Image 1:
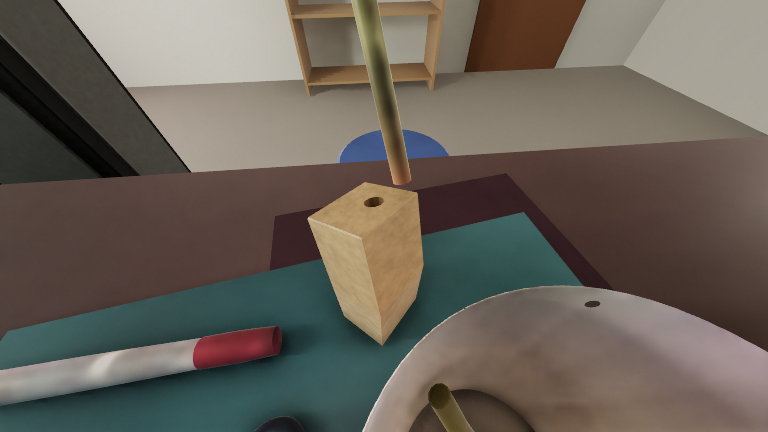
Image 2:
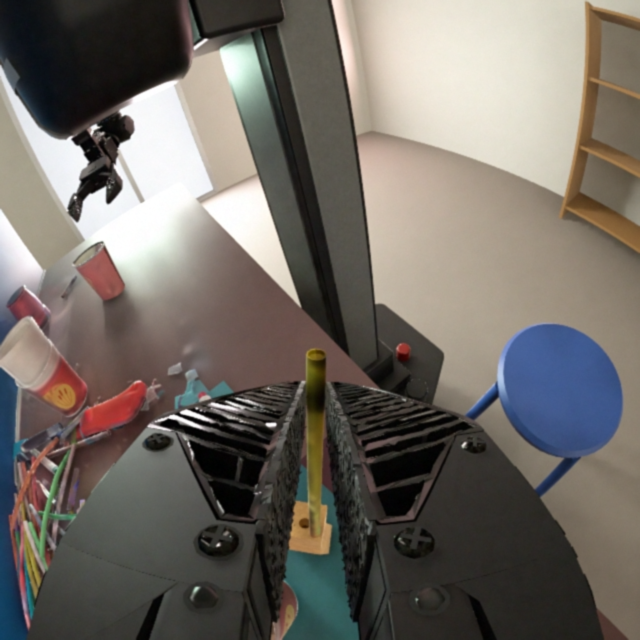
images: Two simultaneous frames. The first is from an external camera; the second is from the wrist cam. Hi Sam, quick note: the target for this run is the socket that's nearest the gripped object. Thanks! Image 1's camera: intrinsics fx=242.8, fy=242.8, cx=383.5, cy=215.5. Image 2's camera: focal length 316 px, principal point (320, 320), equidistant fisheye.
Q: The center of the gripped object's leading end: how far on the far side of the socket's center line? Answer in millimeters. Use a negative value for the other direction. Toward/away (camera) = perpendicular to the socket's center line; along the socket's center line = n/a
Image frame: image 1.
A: 0.5
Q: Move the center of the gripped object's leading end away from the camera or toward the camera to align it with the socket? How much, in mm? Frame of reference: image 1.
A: Toward, 0.5 mm
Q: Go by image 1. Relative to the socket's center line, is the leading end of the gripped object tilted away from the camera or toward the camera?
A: Toward
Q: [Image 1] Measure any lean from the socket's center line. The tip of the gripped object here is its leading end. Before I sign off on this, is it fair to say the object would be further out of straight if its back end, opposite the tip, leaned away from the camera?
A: Yes
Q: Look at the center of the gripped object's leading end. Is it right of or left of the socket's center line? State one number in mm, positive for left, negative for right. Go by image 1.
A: -10.4
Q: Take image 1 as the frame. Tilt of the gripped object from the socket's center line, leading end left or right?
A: Right
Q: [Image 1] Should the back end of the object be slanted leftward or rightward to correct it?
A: It should be slanted rightward.
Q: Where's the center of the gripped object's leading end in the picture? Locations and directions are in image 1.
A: (402, 181)
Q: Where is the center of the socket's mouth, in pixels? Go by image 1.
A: (373, 201)
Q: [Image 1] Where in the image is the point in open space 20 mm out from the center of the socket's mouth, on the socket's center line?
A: (362, 142)
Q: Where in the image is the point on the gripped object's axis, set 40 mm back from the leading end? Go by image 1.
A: (371, 32)
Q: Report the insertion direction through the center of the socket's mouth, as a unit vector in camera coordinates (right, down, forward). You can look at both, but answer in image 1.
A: [0.15, 0.84, 0.52]
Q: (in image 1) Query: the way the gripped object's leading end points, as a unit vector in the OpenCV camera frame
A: [0.23, 0.85, 0.48]
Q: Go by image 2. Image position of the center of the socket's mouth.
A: (304, 523)
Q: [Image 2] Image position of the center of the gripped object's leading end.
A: (314, 533)
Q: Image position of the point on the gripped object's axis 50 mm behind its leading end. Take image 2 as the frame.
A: (315, 491)
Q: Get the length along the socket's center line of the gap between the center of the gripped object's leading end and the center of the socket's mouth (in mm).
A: 5.7 mm
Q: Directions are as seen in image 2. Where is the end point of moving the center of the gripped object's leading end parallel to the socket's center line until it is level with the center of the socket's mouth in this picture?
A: (314, 536)
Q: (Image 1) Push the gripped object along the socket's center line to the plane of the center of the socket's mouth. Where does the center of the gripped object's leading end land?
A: (404, 196)
